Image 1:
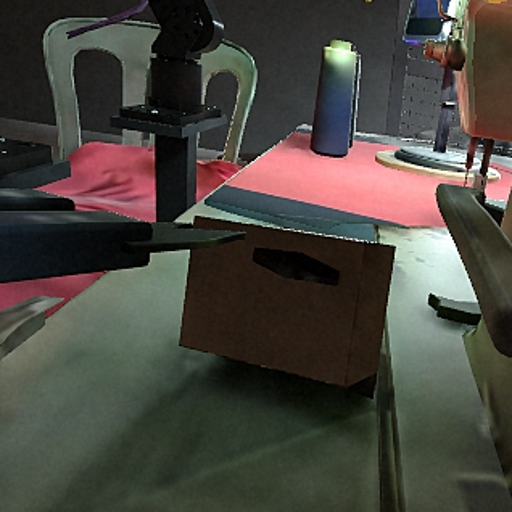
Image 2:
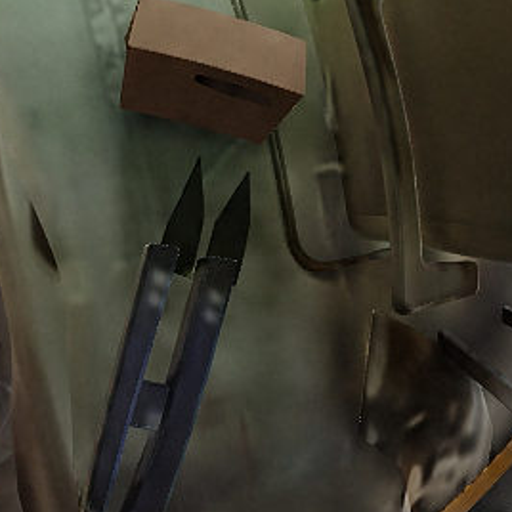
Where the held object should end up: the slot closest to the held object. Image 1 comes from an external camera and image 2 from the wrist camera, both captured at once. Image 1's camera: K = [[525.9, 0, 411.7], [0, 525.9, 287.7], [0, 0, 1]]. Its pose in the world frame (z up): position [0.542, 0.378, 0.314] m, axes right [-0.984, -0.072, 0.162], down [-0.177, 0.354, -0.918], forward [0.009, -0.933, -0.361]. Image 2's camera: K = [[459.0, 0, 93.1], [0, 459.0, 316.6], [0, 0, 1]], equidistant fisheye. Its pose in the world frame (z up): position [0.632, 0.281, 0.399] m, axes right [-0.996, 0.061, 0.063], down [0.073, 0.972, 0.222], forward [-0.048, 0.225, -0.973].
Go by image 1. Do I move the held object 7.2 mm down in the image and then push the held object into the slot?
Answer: Not yet. Tilt the held object's tail end 6 degrees up in the image and 3 degrees closer to the camera, pivoting on its leading end. Then make that move, and guide it straight in.
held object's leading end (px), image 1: (219,230)
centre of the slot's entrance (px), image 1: (294,265)
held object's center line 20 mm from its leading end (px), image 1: (143,234)
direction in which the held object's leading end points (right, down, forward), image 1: [0.36, -0.14, 0.92]
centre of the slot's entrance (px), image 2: (235,90)
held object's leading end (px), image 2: (224,163)
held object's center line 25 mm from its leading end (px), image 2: (204,248)
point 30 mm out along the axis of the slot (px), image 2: (224,173)
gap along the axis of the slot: 30.4 mm
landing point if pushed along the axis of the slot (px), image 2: (236,77)
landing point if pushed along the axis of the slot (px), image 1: (291,239)
